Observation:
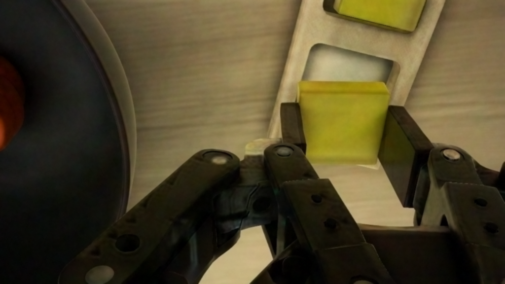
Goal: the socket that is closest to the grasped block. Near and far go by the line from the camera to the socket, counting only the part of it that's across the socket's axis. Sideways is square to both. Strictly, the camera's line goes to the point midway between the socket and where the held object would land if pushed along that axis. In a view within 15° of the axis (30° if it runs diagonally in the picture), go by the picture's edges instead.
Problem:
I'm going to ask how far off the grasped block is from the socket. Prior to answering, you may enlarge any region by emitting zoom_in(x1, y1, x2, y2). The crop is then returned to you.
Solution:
zoom_in(230, 0, 450, 220)
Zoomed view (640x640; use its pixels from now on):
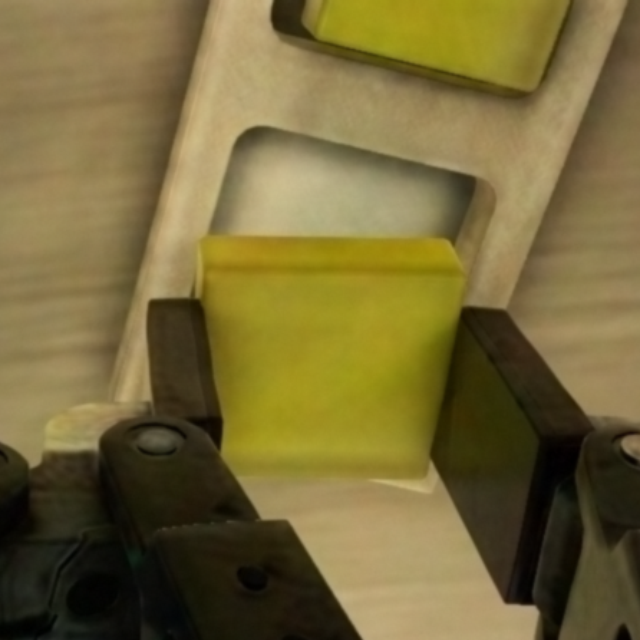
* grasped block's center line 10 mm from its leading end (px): [321, 379]
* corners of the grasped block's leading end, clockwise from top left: [198, 231], [450, 235], [412, 437], [184, 433]
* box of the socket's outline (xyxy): [169, 118, 505, 423]
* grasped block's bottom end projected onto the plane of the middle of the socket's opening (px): [294, 292]
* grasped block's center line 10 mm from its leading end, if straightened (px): [320, 366]

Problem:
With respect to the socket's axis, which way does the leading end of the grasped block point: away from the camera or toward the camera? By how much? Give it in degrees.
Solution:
toward, 10°

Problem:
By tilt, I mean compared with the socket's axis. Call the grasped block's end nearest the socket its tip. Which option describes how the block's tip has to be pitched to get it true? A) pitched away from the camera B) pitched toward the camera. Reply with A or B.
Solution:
A
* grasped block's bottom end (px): [310, 339]

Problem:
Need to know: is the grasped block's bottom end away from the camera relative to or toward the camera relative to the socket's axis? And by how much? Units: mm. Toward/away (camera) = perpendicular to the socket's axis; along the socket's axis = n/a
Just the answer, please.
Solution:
0.0 mm

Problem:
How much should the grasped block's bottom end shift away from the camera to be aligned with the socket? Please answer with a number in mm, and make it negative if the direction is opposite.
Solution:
0.0
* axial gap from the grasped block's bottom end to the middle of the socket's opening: 20.2 mm

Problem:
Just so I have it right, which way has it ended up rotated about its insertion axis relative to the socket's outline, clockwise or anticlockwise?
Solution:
Anticlockwise
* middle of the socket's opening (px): [330, 278]
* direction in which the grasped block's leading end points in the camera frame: [0.02, -0.56, 0.83]
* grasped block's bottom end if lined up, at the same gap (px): [351, 323]
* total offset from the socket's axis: 5.8 mm
